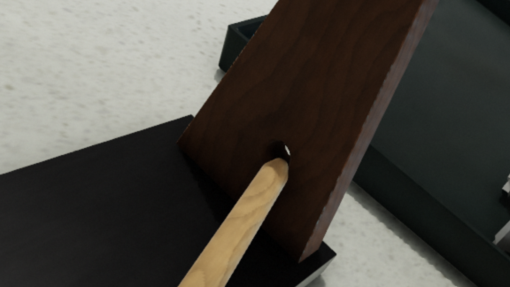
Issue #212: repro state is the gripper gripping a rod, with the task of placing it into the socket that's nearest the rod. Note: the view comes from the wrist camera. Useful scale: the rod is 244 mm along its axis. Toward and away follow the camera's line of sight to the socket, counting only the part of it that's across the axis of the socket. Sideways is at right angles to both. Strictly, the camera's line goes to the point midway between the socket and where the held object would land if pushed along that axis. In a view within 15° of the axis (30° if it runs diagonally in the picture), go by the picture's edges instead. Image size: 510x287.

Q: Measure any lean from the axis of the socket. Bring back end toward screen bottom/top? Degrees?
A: Toward screen top, 14°

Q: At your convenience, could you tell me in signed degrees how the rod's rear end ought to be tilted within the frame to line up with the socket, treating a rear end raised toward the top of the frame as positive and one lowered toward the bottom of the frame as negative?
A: +14°

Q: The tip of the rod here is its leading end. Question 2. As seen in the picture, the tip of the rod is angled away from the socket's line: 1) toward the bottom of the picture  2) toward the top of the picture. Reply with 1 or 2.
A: 2

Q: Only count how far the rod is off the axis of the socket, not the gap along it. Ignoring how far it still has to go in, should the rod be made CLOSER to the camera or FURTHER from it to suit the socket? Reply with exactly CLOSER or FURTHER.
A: FURTHER

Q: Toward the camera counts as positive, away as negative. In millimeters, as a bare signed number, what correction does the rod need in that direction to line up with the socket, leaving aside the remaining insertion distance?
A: -2.3

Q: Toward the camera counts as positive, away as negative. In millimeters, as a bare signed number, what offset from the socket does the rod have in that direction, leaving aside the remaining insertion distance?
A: 2.3

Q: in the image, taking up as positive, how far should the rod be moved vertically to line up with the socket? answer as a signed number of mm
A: +3.1 mm

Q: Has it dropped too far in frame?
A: Yes

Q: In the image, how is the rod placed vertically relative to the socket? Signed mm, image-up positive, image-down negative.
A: -3.1 mm

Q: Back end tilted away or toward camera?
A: toward

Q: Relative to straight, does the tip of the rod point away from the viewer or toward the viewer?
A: away

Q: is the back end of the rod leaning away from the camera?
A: no
